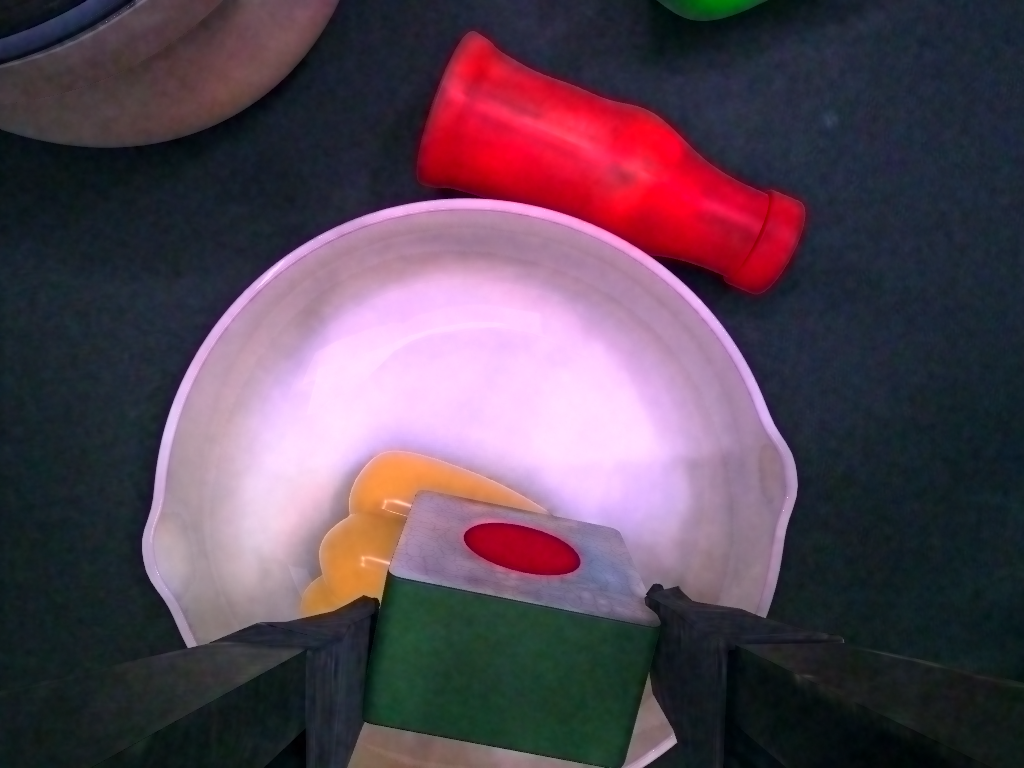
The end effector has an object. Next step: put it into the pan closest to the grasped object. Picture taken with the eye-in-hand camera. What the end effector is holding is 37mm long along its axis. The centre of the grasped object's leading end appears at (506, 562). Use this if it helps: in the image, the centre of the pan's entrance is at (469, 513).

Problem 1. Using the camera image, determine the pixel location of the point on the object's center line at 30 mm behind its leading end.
(508, 648)
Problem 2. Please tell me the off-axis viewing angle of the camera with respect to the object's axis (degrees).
22.9°
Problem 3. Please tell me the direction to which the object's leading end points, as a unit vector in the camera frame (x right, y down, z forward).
[-0.02, -0.16, 0.99]
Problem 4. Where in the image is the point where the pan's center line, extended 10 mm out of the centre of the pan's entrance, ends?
(465, 526)
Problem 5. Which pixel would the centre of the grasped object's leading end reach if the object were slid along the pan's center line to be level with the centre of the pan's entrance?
(507, 556)
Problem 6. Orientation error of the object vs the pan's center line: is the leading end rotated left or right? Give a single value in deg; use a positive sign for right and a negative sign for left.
-1.0
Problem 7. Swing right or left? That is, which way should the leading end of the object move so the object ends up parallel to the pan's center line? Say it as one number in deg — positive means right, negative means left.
1.0
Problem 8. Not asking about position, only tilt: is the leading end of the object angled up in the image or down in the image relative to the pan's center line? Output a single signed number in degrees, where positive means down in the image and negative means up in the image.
-6.1
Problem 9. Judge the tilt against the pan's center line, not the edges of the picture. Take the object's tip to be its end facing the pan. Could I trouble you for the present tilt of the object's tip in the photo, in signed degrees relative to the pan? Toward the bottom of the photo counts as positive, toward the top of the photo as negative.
-6.1°
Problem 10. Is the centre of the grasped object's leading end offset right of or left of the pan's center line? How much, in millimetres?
Right, 7.0 mm
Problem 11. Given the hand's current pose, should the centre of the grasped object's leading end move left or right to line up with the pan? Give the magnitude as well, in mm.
Left, 7.0 mm
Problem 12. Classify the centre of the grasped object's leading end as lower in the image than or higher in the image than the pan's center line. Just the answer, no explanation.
Lower
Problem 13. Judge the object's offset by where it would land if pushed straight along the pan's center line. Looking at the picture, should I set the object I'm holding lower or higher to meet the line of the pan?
higher
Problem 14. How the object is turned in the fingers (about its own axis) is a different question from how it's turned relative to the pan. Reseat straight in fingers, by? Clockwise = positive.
-11.5°
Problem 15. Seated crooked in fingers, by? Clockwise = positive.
+11.5°
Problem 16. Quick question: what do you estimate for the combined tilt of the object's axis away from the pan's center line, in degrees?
6.2°
